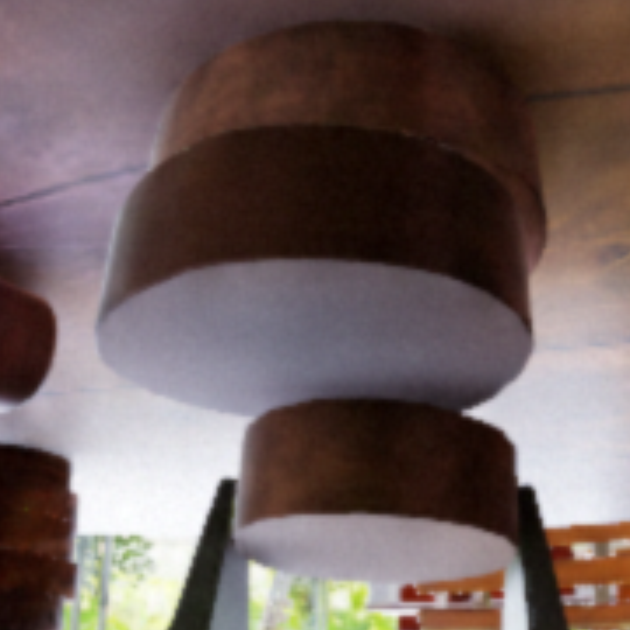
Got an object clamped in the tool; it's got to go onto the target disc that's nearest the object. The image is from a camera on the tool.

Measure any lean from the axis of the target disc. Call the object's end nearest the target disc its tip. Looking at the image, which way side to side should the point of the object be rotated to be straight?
Left

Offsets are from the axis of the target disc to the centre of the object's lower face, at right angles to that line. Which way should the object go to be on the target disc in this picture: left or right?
left

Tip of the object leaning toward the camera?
No

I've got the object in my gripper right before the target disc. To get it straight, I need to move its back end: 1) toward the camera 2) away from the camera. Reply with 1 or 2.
2

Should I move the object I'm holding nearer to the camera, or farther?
I should move it nearer.

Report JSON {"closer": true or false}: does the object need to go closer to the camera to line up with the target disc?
{"closer": true}

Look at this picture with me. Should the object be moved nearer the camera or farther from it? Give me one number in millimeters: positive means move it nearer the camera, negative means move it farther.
+34.3 mm
